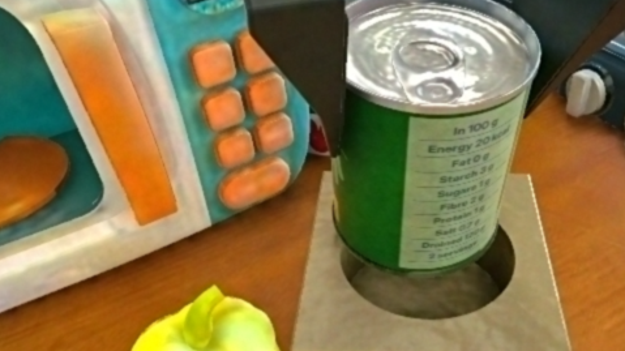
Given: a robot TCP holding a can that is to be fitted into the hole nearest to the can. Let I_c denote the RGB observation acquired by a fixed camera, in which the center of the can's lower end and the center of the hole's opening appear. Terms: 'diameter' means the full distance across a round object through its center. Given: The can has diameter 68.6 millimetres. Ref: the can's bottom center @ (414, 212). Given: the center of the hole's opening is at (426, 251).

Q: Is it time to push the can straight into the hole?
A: Not yet. Swing the can's back end 2° left and 6° to the far side, pivoting on its bottom. Move the can 6 mm right and 16 mm to the near side. Then guide it straight in.
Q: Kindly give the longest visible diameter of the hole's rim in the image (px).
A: 176
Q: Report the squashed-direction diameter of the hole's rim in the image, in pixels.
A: 123
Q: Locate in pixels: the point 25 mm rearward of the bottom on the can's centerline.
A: (419, 167)
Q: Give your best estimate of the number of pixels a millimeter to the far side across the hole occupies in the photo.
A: 1.7
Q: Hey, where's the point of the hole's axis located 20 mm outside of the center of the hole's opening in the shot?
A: (429, 213)
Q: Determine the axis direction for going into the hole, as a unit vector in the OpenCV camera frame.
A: [0.01, 0.74, 0.68]
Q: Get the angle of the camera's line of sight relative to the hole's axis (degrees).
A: 46
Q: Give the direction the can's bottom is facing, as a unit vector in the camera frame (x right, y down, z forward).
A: [-0.02, 0.66, 0.75]
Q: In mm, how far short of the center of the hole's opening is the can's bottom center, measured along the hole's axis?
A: 6 mm
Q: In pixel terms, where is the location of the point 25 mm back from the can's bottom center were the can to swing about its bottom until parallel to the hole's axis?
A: (416, 163)
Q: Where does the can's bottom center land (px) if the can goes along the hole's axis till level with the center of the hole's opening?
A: (414, 223)
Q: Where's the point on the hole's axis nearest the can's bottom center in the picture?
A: (427, 239)
